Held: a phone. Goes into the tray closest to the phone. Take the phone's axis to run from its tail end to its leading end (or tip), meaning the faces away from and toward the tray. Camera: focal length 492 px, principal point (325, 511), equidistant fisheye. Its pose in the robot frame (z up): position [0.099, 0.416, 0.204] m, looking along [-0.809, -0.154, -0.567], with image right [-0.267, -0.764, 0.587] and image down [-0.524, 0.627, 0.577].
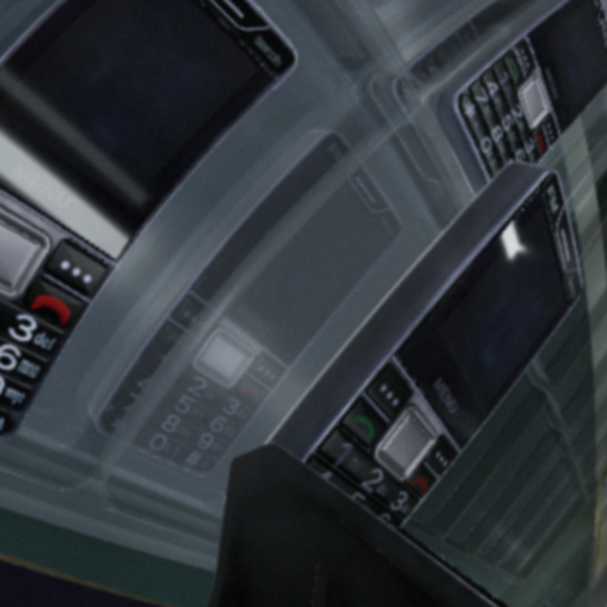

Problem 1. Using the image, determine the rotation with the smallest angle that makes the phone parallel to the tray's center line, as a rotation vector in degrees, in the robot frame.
[-1, -1, 0]

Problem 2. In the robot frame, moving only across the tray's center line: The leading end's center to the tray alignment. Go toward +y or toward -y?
+y

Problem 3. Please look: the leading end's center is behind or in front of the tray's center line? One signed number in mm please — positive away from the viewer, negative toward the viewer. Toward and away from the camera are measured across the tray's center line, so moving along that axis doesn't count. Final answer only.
-4.7

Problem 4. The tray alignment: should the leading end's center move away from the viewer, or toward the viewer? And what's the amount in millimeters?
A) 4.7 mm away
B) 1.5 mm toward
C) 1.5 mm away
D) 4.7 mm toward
A

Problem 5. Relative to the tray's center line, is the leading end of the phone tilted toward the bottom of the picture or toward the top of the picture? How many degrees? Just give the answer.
1° down

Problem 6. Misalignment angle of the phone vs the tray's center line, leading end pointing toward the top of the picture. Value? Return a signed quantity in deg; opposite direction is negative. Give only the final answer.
-1

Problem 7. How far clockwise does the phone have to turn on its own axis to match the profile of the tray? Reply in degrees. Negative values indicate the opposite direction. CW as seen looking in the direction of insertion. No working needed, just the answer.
-1

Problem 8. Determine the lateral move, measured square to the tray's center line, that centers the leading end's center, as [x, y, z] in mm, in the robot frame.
[-10.4, 7.5, 0.0]

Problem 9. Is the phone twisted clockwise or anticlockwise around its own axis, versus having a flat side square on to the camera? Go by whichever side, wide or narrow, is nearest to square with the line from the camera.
Clockwise

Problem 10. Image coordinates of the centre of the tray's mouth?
(333, 361)

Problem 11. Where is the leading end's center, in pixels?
(414, 361)

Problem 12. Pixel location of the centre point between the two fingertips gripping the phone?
(317, 489)

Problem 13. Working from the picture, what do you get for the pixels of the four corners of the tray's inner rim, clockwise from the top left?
(418, 112), (497, 283), (270, 561), (93, 498)

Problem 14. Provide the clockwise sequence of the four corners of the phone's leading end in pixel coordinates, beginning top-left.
(508, 156), (545, 277), (324, 553), (213, 502)

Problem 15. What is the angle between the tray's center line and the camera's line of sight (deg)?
45

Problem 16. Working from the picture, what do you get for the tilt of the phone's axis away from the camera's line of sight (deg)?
53

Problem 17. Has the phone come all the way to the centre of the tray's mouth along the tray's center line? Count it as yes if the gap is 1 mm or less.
No

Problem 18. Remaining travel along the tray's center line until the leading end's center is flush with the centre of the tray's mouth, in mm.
30.3 mm

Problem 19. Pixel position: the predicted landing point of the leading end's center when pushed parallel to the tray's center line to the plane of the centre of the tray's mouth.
(343, 322)

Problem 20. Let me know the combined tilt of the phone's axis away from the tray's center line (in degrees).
1
